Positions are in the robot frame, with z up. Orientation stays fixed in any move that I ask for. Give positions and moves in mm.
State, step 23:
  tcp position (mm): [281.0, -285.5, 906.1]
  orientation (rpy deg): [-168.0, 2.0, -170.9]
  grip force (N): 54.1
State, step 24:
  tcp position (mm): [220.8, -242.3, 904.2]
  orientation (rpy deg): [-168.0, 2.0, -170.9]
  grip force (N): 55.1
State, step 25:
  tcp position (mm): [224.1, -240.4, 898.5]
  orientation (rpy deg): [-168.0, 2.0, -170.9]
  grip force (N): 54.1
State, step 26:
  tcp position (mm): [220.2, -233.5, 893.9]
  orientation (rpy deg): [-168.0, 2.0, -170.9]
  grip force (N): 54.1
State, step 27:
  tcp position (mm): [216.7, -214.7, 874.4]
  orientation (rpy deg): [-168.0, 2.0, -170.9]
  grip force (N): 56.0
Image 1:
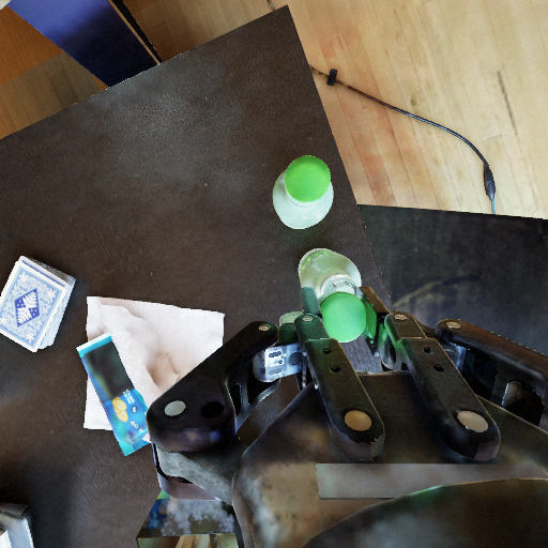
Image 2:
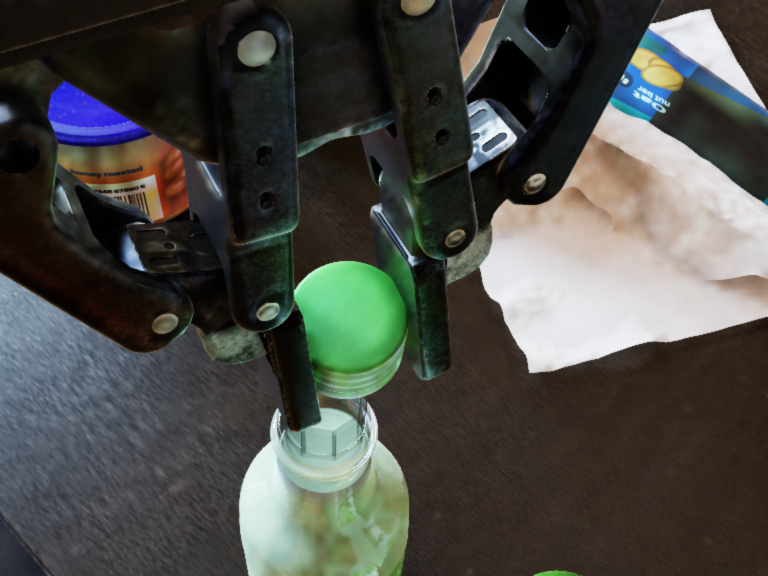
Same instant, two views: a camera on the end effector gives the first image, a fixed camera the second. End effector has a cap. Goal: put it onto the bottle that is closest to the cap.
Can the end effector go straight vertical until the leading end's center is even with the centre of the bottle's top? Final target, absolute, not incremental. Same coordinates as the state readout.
[216.7, -214.7, 864.4]

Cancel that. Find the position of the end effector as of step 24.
[220.8, -242.3, 904.2]

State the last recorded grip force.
56.0 N
